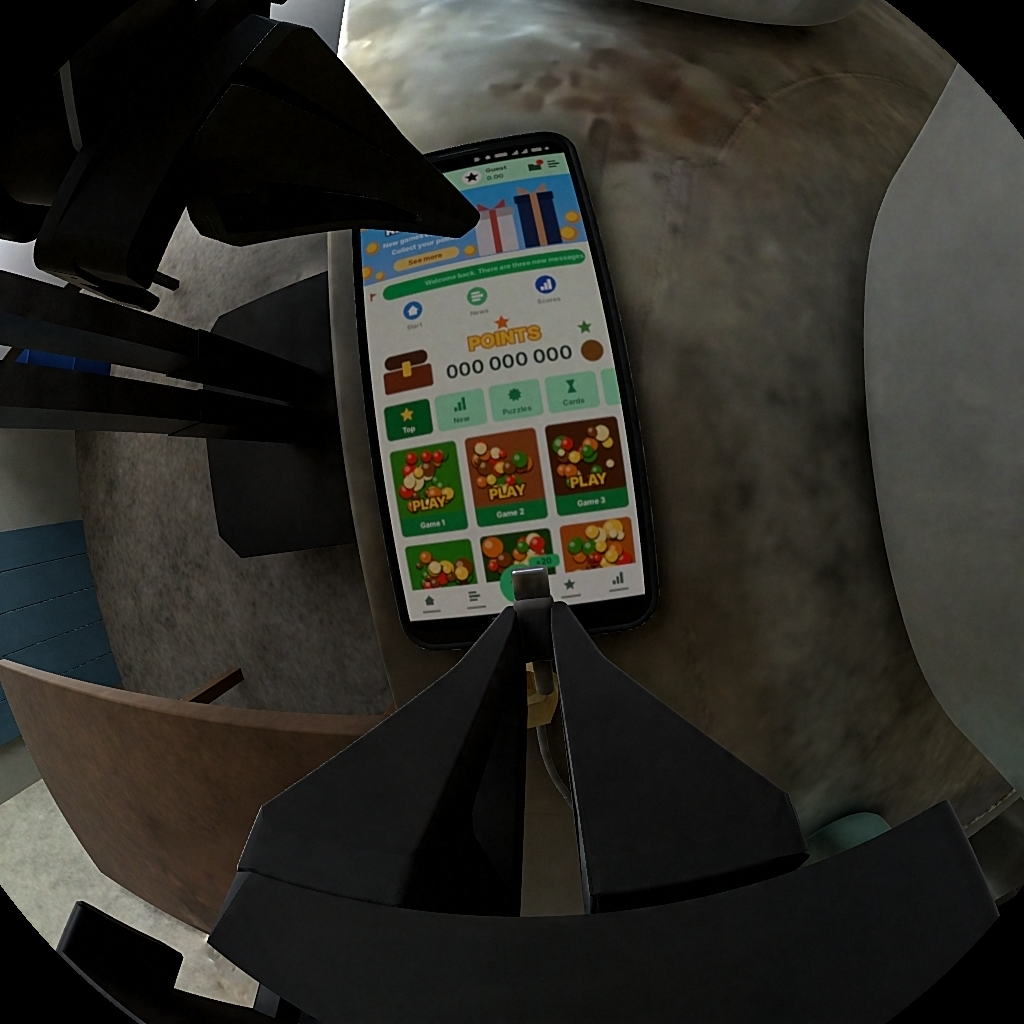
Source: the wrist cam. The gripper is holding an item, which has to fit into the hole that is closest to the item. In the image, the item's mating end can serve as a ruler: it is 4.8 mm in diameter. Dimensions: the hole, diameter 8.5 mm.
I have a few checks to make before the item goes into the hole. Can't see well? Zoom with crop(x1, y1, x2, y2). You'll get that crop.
crop(480, 610, 640, 770)
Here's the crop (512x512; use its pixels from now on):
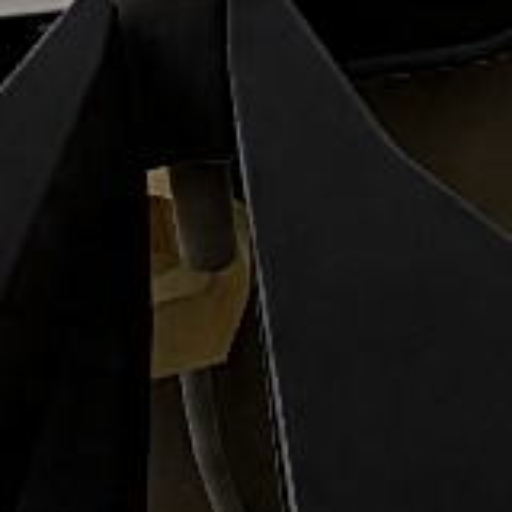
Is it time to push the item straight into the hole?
No. Tilt the item's tail end 5° left and 14° towards the camera, pivoting on its leading end. Shift the item 5 mm left and 5 mm away from the camera. Then push it straight in.
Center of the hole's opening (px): (144, 236)
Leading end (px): (209, 252)
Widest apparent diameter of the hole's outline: 100 px
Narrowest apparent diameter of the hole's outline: 83 px
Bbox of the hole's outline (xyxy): [95, 195, 194, 279]
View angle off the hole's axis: 32°
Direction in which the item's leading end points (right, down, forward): [0.14, 0.92, 0.37]
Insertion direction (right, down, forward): [0.18, 0.79, 0.58]
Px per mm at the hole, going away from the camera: 9.8
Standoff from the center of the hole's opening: 2 mm
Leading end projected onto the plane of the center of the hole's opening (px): (213, 265)
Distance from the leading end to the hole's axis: 7 mm
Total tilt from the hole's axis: 15°
